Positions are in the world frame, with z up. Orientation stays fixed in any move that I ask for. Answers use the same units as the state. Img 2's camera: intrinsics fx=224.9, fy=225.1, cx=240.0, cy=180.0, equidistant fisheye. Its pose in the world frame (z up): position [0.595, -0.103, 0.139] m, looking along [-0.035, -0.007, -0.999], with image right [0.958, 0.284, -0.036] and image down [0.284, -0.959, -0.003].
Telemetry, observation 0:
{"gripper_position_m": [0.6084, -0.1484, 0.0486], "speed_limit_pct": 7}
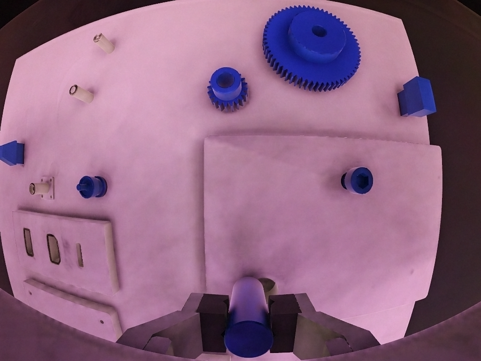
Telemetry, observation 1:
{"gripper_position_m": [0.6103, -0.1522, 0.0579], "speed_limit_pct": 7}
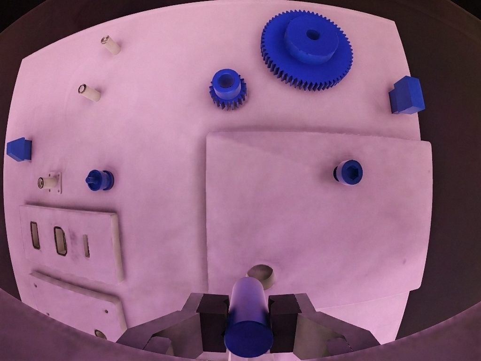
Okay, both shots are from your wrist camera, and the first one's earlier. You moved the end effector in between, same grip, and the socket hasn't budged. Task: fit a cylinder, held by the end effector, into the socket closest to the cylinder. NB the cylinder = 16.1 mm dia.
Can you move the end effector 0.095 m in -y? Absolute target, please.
[0.6103, -0.2472, 0.0579]
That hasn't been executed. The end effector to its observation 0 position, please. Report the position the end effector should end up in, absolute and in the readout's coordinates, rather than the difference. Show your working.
Now at [0.6103, -0.1522, 0.0579]
Move by [-0.0019, 0.0038, -0.0093]
x: 0.6103 - 0.0019 = 0.6084
y: -0.1522 + 0.0038 = -0.1484
z: 0.0579 - 0.0093 = 0.0486
=> [0.6084, -0.1484, 0.0486]
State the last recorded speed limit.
7%
